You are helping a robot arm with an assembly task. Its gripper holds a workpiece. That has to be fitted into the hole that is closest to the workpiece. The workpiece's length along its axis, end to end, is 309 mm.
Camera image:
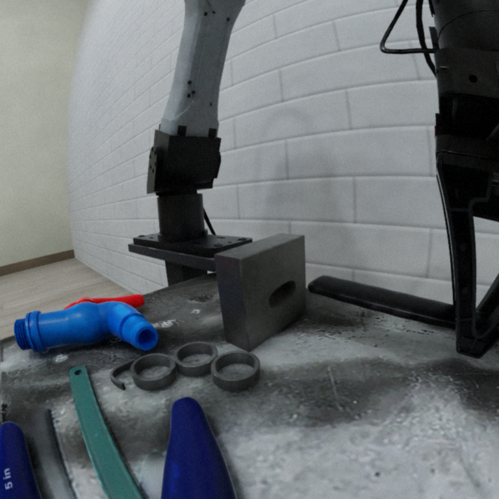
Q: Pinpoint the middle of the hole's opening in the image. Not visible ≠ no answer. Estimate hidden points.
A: (283,293)
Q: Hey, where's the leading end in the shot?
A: (313,282)
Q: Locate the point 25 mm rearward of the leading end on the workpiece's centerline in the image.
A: (356,292)
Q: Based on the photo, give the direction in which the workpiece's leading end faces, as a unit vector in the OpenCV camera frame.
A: [-0.75, -0.17, 0.64]
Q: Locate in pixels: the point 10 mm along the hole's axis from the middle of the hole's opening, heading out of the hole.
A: (298,297)
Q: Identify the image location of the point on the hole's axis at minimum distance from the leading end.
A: (305,299)
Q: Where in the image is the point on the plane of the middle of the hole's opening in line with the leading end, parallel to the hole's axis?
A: (291,277)
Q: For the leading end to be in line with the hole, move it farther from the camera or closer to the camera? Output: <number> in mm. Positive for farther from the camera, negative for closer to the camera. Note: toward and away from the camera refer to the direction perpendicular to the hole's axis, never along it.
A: -5
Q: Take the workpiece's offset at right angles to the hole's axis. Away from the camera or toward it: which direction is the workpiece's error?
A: Away from the camera.
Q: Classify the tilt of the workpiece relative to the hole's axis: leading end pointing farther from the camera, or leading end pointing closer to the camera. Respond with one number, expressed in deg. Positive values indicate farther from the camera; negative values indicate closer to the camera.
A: -3
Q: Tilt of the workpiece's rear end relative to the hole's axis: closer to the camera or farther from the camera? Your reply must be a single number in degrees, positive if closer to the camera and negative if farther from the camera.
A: -3
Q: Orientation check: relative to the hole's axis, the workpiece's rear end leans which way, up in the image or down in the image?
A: down
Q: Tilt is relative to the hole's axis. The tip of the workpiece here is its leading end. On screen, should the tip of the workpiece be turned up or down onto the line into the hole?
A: down
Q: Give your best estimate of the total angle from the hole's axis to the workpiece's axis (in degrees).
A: 4
